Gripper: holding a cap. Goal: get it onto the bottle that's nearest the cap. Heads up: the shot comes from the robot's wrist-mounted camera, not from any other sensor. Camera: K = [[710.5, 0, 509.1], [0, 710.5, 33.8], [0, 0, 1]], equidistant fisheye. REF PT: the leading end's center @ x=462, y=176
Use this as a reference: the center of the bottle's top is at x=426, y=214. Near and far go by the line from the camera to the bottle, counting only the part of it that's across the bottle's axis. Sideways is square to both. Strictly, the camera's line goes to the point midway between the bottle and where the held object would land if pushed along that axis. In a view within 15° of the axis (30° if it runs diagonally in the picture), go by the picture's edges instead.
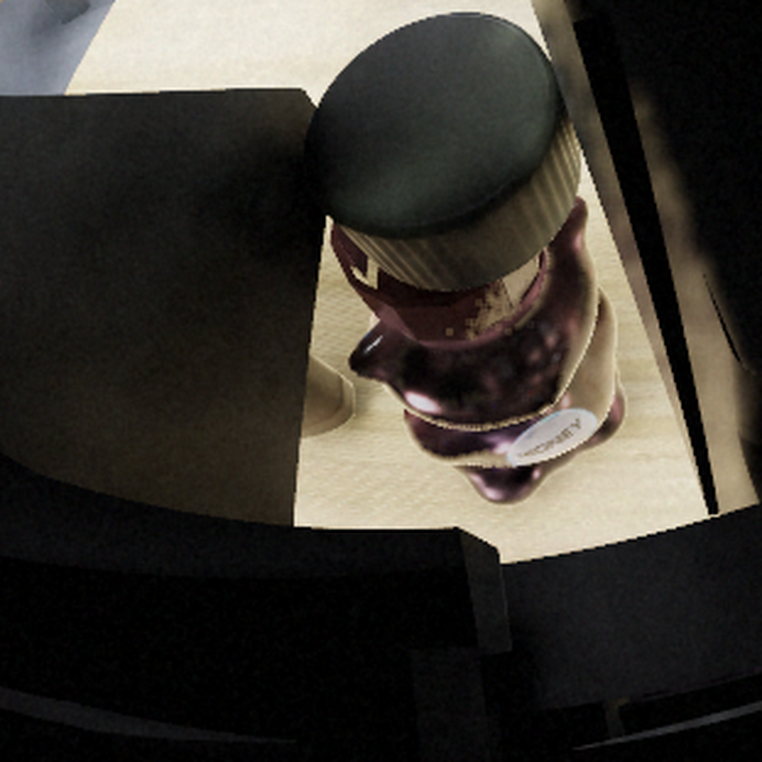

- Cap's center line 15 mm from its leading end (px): x=430, y=128
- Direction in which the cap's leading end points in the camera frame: [0.25, 0.60, 0.76]
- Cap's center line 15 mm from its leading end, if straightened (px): x=441, y=118
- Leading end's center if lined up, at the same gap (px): x=418, y=197
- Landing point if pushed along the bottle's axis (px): x=469, y=193
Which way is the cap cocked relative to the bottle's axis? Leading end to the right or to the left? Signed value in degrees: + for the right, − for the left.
8
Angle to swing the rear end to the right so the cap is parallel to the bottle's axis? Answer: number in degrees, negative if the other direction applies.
8
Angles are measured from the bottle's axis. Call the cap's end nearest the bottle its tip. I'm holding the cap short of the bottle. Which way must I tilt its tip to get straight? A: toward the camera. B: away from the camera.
A
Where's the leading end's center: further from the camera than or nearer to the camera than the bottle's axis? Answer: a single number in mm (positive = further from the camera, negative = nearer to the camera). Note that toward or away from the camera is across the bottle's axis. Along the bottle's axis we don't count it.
0.5
